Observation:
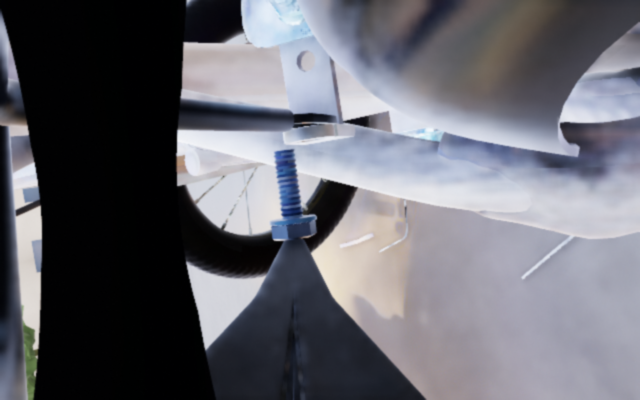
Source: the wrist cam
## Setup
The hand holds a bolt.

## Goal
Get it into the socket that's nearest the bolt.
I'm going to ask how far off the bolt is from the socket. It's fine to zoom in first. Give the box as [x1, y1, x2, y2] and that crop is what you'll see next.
[210, 120, 350, 260]
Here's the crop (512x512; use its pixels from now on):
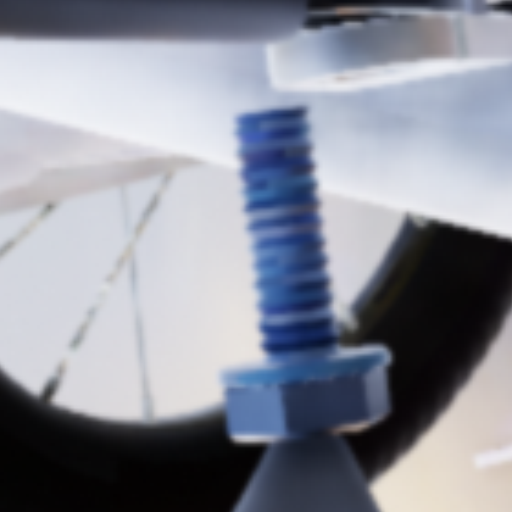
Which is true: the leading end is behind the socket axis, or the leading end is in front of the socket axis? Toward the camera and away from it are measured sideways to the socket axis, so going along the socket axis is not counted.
Behind
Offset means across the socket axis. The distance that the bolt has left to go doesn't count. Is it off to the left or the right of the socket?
left
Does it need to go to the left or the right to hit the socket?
right
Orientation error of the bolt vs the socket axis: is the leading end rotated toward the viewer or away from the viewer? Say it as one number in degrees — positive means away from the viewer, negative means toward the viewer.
0
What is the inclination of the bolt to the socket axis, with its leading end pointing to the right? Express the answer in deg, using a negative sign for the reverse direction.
0
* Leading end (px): (269, 112)
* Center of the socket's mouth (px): (365, 74)
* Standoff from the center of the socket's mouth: 1.0 mm
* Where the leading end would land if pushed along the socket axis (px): (267, 98)
